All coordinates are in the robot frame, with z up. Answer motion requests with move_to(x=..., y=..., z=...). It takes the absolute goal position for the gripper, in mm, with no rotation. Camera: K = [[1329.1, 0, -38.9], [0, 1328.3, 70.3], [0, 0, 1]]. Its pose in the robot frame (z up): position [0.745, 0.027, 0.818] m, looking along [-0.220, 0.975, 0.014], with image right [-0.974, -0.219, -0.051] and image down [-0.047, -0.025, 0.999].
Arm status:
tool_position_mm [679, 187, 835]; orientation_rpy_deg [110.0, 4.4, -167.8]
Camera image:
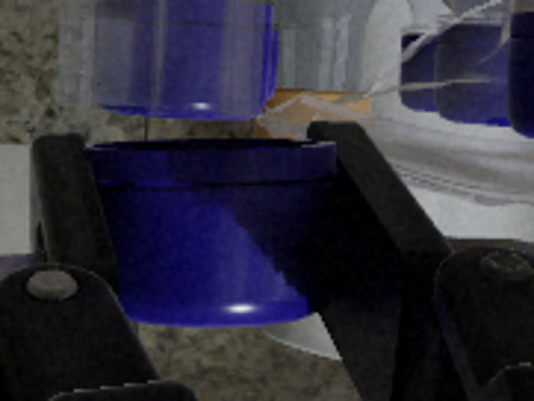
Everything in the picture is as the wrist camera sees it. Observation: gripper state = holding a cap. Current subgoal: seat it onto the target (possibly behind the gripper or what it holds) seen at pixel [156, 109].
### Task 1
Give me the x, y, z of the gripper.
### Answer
[679, 187, 835]
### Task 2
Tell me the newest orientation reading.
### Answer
[110.0, 4.4, -167.8]
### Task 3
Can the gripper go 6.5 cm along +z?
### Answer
move_to(x=679, y=187, z=900)
